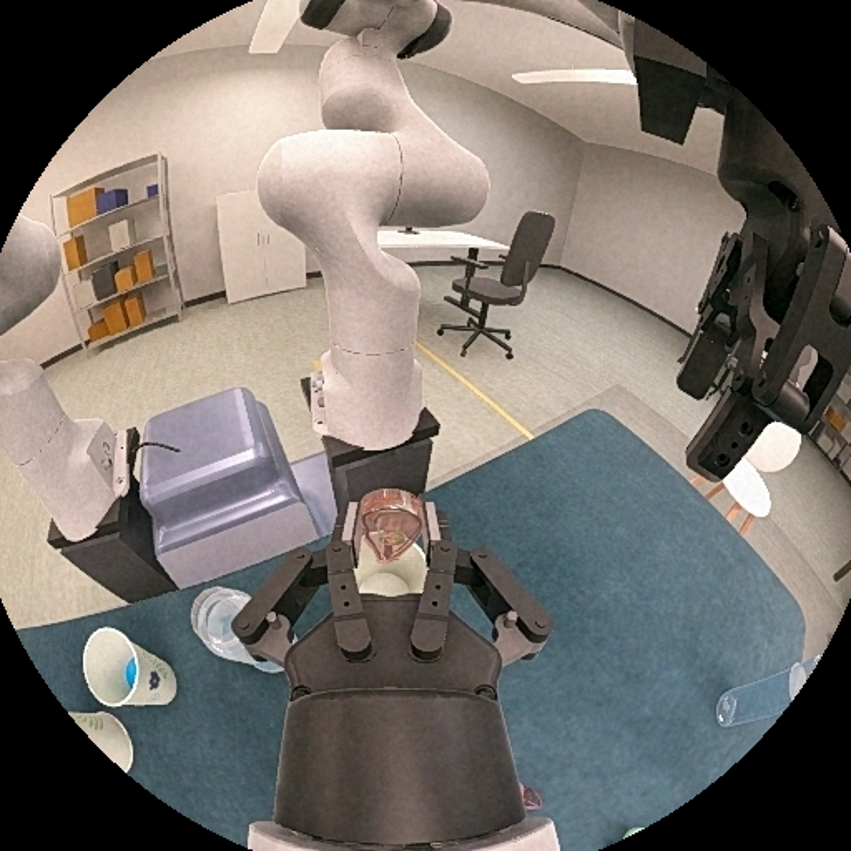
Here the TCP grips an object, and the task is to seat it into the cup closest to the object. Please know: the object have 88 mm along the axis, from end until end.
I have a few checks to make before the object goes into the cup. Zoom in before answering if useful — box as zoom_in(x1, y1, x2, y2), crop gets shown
zoom_in(280, 460, 460, 640)
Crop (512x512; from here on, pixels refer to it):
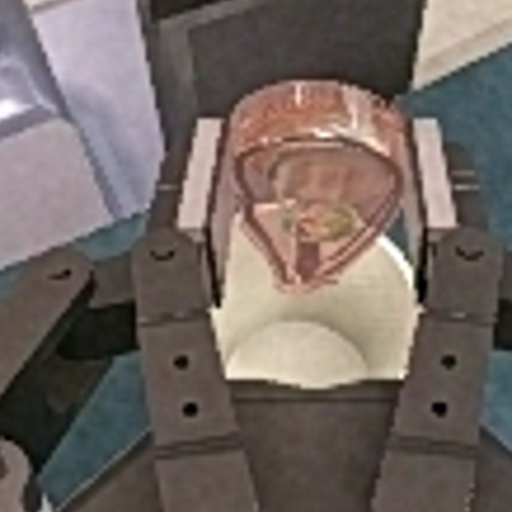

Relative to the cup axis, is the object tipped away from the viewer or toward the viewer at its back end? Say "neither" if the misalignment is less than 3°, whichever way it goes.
neither

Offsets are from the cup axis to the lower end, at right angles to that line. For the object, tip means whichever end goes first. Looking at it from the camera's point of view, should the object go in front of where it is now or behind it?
front

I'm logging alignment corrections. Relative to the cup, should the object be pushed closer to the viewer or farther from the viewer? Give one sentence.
It should be pushed closer to the viewer.

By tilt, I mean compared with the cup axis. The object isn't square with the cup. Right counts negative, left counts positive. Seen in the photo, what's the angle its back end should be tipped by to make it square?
3°
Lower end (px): x=294, y=278
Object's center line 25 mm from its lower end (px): x=299, y=240
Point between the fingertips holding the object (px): x=318, y=168
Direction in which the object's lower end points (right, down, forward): [-0.16, 0.73, 0.66]
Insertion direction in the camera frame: [-0.10, 0.74, 0.66]
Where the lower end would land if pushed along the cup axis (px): x=295, y=298
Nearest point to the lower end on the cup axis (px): x=293, y=295
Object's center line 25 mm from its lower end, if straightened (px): x=294, y=239
